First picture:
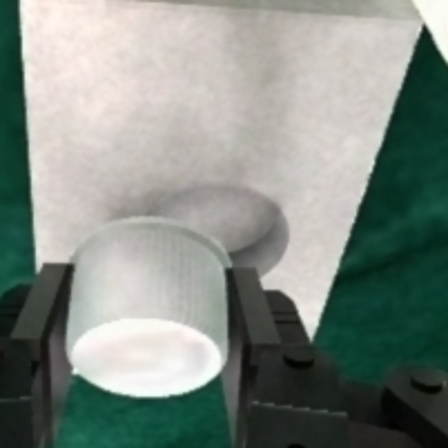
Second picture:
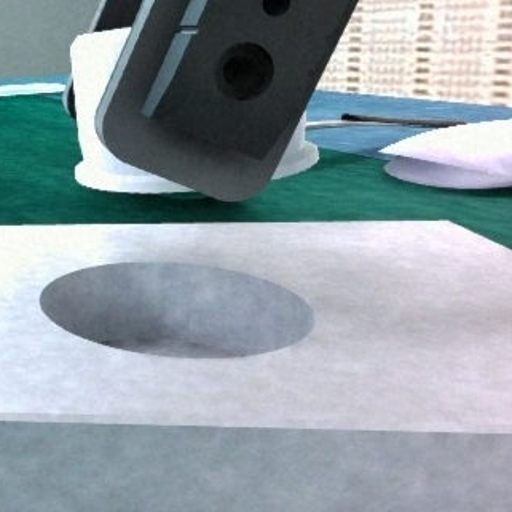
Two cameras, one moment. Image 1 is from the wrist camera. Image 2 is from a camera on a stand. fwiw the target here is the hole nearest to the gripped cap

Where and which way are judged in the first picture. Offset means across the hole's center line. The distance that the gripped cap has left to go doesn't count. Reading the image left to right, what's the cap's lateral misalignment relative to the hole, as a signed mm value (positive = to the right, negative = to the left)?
-14.2 mm
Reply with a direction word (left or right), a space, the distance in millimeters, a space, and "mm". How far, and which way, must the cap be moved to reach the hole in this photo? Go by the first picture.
right 14.2 mm
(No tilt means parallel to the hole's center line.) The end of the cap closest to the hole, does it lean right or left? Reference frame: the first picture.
It leans right.
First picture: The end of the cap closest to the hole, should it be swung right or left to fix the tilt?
It should be swung left.
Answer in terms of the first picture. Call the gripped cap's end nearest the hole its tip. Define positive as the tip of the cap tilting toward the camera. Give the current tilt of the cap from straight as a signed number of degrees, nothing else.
5.9
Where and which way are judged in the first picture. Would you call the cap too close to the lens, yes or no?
Yes
